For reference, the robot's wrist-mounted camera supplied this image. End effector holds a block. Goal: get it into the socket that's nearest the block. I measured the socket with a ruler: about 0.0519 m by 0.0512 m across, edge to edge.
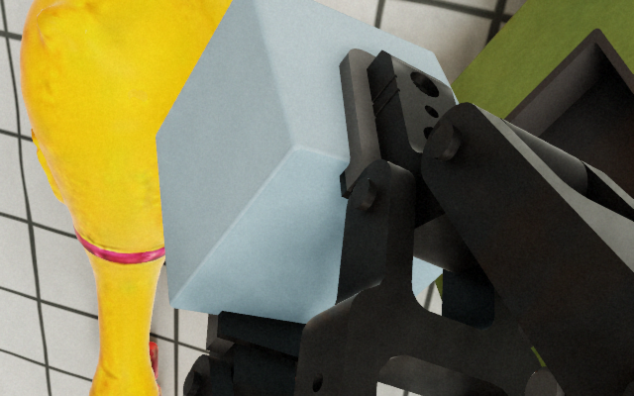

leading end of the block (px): (403, 194)
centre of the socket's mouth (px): (560, 188)
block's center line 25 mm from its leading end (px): (314, 169)
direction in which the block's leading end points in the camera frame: [0.82, 0.21, 0.53]

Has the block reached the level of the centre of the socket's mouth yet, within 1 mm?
no
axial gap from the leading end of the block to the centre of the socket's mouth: 27.8 mm
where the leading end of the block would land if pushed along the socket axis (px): (487, 220)

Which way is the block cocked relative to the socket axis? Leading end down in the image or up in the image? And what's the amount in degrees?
1° up

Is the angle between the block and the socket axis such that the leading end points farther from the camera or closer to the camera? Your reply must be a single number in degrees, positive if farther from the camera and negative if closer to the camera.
+1

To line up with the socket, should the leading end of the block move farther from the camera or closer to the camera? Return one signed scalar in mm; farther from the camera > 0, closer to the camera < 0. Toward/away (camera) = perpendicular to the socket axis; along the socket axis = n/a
-18.9

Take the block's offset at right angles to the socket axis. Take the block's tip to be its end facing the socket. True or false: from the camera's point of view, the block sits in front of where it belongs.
False
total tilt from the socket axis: 1°
